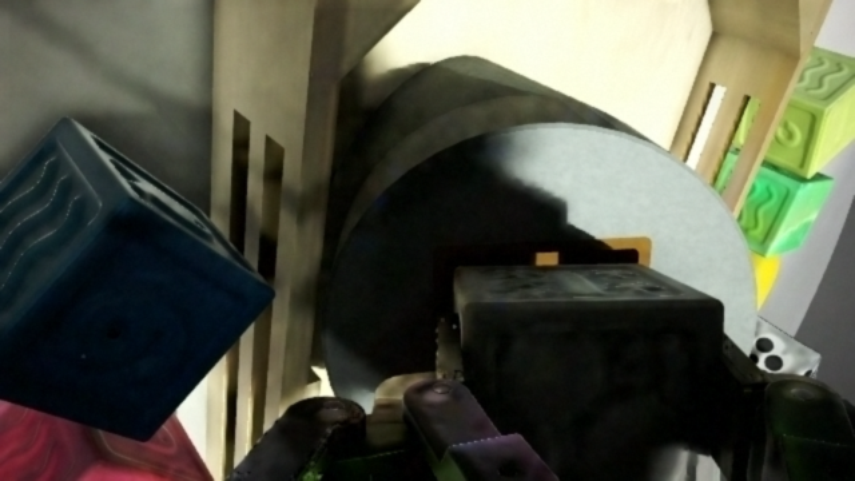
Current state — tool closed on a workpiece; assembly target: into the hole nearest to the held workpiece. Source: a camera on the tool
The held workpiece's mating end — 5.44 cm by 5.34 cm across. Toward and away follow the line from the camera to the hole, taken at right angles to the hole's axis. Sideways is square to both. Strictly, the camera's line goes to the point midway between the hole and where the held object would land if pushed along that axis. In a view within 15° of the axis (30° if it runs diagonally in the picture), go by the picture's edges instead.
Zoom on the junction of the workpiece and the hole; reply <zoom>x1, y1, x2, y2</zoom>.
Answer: <zoom>300, 41, 740, 481</zoom>
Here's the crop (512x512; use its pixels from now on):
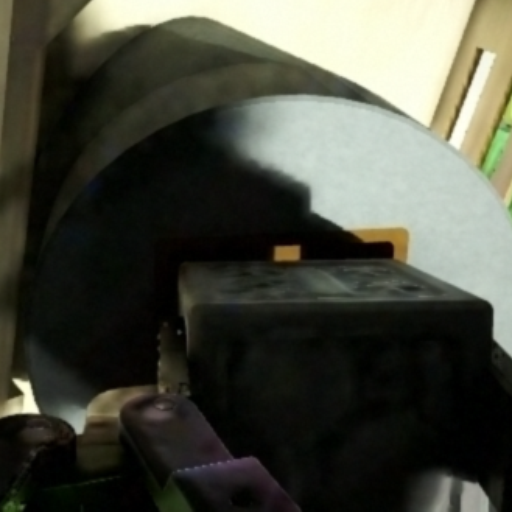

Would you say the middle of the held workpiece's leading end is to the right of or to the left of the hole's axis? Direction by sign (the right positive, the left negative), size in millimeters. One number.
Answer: 0.4

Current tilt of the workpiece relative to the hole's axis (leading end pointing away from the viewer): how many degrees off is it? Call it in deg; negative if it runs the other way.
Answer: 15

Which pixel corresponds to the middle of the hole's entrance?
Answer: (278,348)

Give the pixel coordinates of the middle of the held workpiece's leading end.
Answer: (288,369)

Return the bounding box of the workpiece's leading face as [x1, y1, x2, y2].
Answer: [177, 258, 400, 478]

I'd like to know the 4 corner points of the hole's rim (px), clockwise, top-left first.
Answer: (167,251), (394,240), (379,435), (174,445)

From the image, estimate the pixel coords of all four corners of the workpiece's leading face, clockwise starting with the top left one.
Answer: (177,261), (400,258), (396,475), (180,478)

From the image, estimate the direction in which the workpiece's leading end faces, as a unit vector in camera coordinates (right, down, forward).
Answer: [0.01, -0.11, 0.99]

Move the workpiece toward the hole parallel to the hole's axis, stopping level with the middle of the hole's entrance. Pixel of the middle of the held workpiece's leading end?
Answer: (279,345)
